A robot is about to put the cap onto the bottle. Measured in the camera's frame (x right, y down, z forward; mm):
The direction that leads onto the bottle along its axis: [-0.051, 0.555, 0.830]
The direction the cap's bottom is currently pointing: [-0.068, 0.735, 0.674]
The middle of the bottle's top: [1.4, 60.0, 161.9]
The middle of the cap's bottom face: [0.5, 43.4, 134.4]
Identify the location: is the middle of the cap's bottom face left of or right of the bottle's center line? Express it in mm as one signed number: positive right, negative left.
-2.5

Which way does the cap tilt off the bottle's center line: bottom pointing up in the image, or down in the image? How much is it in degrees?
14° down

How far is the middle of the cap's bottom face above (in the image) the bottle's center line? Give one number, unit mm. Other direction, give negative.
-1.5

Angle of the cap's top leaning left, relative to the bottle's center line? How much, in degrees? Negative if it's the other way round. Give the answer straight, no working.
-1
